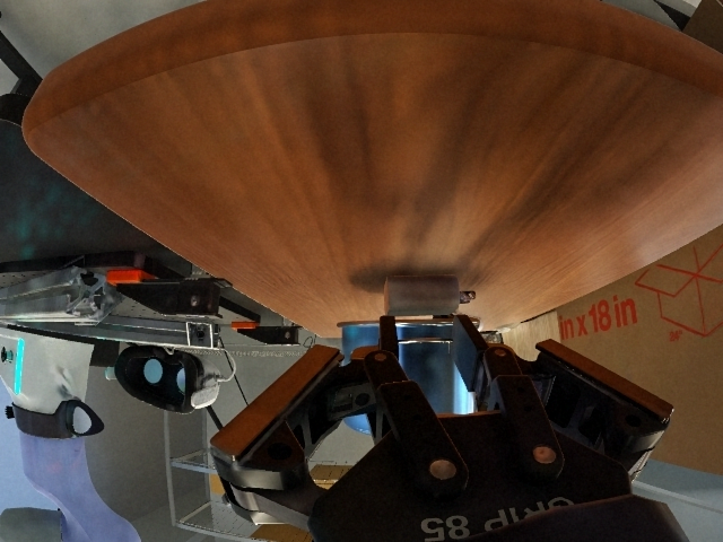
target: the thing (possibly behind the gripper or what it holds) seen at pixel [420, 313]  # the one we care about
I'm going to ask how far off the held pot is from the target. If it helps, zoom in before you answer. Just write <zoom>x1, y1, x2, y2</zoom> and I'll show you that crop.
<zoom>320, 230, 530, 440</zoom>
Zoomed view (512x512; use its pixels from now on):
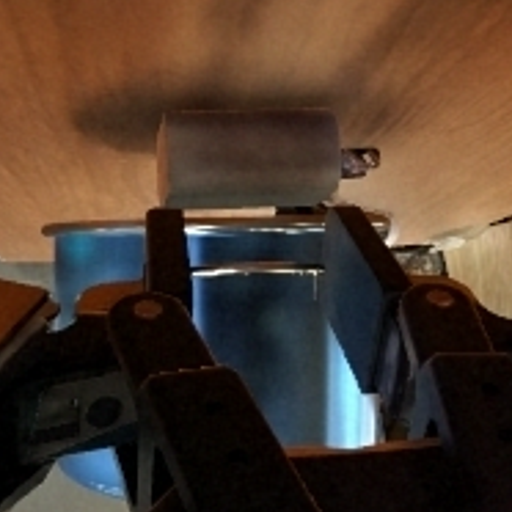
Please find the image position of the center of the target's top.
[245, 202]
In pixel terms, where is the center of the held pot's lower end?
[215, 224]
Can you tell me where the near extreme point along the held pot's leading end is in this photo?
[210, 216]
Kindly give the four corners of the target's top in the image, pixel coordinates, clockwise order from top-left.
[166, 195], [341, 189], [314, 207], [158, 213]
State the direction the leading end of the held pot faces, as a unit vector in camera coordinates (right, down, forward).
[0.00, -0.98, 0.19]
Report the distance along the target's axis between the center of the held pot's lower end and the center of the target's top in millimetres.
5.9 mm
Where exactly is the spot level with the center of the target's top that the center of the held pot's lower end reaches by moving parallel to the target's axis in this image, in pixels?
[214, 203]
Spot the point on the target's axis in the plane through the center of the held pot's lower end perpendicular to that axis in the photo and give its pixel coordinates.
[247, 223]
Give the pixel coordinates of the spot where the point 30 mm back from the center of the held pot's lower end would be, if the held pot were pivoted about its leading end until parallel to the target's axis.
[220, 331]
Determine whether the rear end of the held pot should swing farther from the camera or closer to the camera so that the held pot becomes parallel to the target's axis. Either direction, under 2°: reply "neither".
closer
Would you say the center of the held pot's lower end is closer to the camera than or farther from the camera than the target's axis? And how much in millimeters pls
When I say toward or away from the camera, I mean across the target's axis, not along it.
Unclear from this view: somewhere between 10.0 mm closer and 11.0 mm farther. A closer look or another angle would help.
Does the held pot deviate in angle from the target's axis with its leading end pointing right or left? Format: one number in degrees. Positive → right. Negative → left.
2.0
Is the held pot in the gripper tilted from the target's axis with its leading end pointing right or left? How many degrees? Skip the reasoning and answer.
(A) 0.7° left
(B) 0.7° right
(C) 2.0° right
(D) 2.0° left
C
